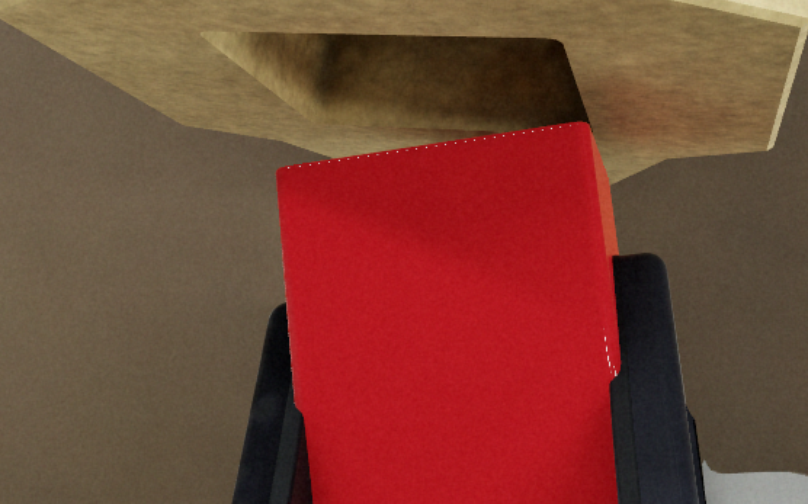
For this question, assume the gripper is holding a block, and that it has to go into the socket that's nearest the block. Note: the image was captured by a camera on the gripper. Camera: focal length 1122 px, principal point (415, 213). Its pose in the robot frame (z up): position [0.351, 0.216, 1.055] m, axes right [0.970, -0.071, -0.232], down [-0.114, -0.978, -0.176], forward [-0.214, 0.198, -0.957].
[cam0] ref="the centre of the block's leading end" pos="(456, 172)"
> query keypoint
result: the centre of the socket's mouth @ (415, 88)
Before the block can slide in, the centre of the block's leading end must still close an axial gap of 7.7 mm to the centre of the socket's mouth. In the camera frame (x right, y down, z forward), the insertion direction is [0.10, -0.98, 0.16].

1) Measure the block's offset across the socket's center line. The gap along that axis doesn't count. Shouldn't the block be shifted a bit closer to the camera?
Yes
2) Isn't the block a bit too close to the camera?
No
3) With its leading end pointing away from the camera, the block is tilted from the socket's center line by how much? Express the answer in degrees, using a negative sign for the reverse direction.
1
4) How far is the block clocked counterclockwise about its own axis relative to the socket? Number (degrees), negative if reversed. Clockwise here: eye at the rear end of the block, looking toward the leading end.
0
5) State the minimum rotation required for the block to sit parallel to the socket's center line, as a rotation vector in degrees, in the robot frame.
[-2, 0, -11]
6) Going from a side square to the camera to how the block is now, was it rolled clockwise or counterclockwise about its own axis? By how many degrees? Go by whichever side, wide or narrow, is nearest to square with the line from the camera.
counterclockwise, 10°
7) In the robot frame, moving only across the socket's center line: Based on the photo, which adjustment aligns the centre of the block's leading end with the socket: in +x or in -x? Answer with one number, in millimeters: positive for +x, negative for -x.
-4
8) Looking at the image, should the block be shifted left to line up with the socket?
Yes
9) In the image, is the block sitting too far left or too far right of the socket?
Right
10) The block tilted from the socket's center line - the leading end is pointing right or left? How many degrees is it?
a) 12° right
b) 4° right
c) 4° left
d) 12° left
d
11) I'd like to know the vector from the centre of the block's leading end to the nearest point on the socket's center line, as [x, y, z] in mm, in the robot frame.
[-4.0, 0.7, 5.9]
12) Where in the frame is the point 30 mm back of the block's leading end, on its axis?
(486, 446)
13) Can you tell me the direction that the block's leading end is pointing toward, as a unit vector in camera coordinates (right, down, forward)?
[-0.10, -0.98, 0.16]
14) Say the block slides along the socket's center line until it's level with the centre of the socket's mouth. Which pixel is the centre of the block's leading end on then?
(462, 104)
